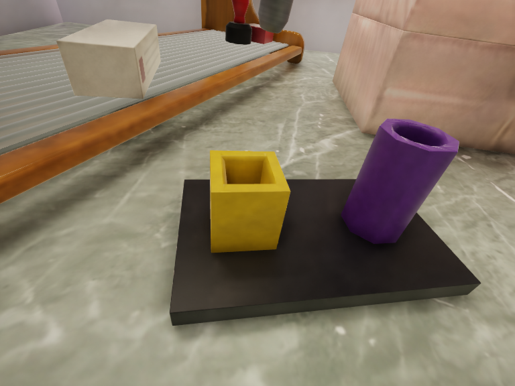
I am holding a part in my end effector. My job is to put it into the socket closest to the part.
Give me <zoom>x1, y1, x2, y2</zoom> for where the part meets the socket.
<zoom>80, 0, 330, 250</zoom>
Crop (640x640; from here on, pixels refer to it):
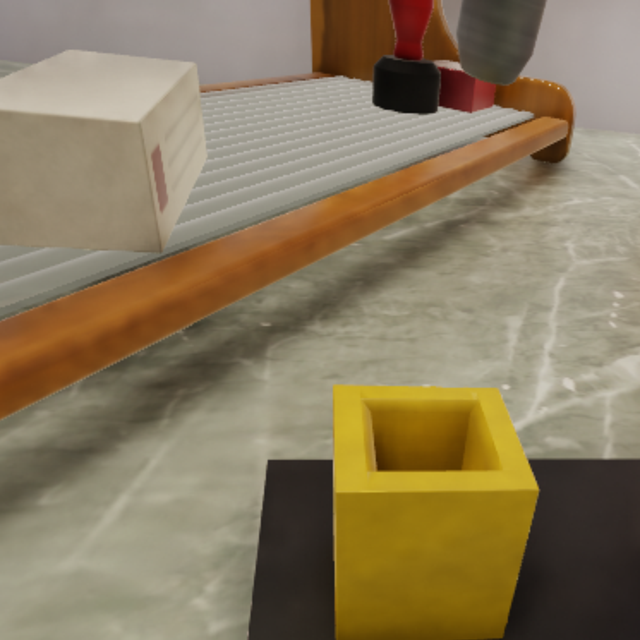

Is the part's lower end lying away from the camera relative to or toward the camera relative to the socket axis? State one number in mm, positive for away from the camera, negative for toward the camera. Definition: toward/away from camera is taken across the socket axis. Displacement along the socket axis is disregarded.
3

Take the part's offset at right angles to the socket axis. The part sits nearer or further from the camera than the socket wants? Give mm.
Further, 3 mm.

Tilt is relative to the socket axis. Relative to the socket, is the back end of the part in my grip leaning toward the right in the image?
Yes

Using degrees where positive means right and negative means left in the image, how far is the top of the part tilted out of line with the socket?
7°

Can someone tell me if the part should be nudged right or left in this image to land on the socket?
It should be nudged left.

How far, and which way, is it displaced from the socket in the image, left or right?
2 mm right

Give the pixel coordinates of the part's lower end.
[487, 76]

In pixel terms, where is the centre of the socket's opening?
[428, 432]

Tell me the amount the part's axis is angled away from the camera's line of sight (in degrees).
79 deg

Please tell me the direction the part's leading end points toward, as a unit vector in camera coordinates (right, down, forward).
[-0.22, 0.69, 0.69]

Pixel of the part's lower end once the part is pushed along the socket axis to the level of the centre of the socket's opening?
[445, 421]

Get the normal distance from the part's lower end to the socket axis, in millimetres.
4 mm
